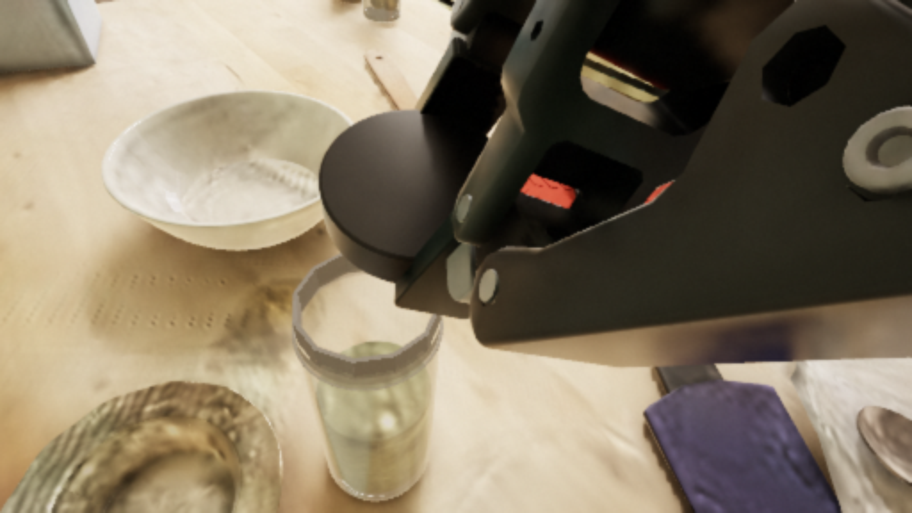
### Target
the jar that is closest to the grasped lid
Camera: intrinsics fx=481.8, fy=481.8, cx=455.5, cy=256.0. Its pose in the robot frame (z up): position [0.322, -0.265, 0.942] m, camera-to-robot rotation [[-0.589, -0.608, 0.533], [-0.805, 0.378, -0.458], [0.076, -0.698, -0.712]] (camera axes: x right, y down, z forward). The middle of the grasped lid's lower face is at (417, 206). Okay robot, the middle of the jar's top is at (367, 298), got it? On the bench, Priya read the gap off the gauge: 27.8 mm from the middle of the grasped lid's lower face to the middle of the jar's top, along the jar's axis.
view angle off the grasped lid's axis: 38 degrees
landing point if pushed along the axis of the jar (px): (415, 273)
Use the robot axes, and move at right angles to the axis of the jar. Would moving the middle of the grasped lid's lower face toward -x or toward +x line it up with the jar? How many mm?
-x, 0.9 mm
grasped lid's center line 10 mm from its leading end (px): (419, 182)
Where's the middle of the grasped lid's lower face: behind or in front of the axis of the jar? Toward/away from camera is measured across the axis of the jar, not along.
behind
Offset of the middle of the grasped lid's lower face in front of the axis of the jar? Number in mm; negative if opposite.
-9.6
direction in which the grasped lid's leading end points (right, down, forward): [-0.12, 0.52, 0.84]
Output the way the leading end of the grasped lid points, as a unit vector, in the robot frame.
[0.21, -0.09, -0.97]
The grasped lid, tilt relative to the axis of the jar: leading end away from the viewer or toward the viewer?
away
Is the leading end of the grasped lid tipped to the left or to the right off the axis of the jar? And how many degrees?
left, 1 degree
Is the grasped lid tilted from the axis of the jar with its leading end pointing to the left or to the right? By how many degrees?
left, 1 degree
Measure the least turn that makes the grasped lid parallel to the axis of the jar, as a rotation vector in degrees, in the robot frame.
[5, 12, 0]
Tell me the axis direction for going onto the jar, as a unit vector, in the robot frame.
[0.00, 0.00, -1.00]
